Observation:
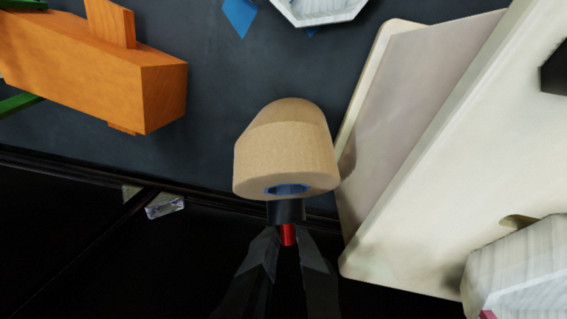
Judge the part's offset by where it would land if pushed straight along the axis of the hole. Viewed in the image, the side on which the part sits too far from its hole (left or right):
Left
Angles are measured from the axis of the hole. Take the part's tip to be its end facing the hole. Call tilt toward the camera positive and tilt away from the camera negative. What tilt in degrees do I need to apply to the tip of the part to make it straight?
-12.4°
